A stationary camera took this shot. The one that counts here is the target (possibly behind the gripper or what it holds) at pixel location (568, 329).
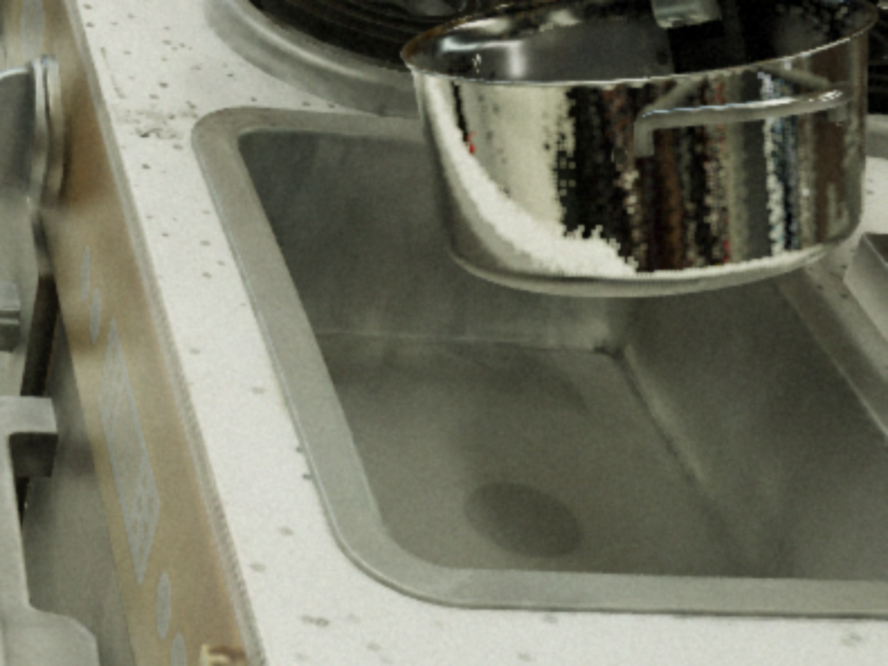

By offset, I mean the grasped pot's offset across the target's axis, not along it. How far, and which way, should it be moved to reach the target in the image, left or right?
15 mm left
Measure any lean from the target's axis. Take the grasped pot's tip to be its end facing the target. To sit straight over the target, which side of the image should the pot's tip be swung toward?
Left
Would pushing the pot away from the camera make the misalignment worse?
Yes
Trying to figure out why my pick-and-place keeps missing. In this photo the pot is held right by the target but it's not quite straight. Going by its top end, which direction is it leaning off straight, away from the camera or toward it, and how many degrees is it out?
Away from the camera, 9°
